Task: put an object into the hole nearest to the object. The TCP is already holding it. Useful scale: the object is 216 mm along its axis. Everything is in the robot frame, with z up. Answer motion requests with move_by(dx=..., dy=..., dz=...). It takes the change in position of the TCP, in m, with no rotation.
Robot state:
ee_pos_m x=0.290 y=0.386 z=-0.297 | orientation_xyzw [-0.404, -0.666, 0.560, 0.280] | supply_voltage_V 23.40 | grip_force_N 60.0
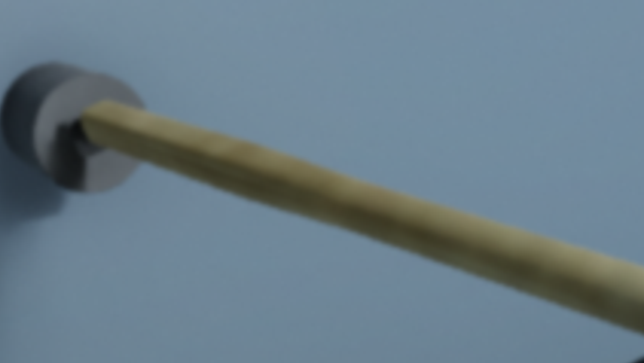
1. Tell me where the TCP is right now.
x=0.290 y=0.386 z=-0.297
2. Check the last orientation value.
[-0.404, -0.666, 0.560, 0.280]
